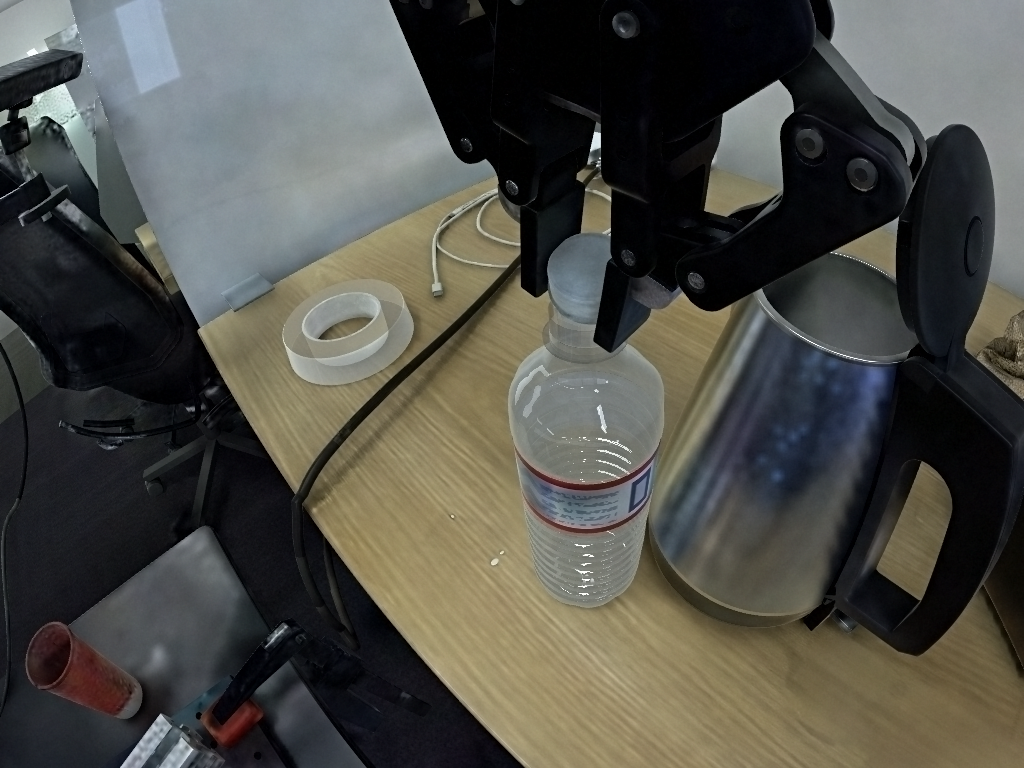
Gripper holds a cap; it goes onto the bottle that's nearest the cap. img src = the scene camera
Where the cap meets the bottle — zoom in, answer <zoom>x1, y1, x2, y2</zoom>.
<zoom>530, 230, 670, 370</zoom>
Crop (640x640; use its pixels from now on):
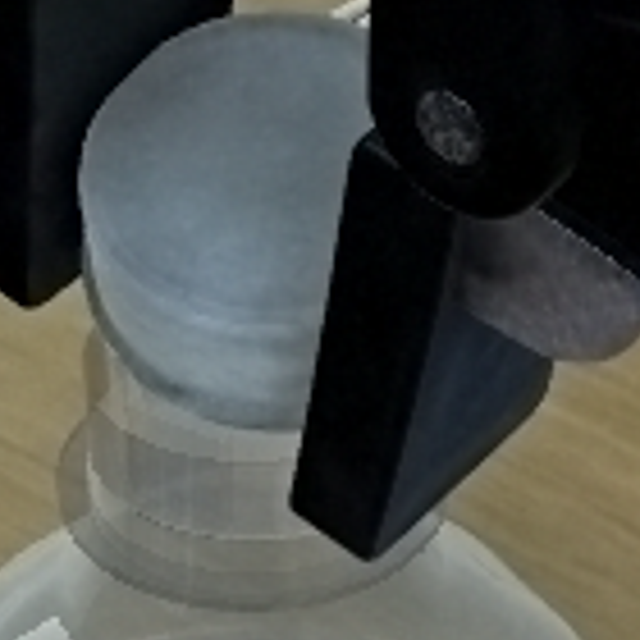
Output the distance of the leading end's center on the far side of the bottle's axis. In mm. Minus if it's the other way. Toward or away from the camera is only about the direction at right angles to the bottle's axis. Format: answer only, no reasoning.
-2
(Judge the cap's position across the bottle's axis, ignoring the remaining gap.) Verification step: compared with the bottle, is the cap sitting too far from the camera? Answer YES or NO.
NO
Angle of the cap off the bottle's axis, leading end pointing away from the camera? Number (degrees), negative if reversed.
24
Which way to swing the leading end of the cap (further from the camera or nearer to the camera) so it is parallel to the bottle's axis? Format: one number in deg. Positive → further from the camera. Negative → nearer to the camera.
-24
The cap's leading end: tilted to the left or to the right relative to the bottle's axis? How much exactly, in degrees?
right, 3 deg
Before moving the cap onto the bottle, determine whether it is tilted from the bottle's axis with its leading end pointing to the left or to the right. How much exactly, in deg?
right, 3 deg
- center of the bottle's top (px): (250, 352)
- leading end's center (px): (285, 254)
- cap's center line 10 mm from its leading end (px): (276, 175)
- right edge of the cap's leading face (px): (489, 246)
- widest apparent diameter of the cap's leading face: 406 px
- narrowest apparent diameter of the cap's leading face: 342 px
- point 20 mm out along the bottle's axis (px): (242, 119)
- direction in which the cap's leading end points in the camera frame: [0.19, 0.37, 0.91]
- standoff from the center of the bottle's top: 10 mm
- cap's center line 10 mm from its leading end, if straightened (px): (282, 133)
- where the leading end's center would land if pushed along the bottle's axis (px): (287, 371)
